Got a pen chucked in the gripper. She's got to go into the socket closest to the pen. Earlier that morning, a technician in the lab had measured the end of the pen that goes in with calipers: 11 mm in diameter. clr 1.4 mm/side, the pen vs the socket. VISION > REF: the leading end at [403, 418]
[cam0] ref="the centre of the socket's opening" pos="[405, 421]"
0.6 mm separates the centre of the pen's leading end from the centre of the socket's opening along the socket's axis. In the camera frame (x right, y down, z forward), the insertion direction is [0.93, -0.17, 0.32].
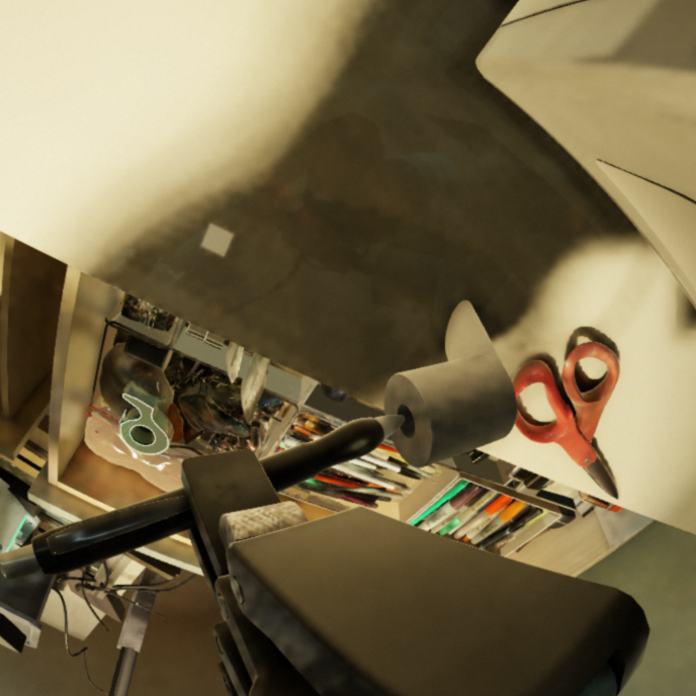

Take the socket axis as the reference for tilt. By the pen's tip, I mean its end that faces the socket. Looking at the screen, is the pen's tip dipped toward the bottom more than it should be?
No
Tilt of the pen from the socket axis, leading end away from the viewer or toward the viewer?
Away
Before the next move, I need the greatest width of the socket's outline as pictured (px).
35 px
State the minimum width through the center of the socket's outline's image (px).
15 px
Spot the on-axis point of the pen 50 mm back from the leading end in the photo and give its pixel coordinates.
[300, 462]
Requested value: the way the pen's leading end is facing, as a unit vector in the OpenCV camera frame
[0.76, -0.18, 0.63]
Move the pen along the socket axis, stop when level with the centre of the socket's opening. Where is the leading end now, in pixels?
[404, 417]
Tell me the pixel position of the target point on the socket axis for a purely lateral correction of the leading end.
[404, 421]
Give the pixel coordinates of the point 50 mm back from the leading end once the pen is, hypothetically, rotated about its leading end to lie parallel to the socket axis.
[278, 449]
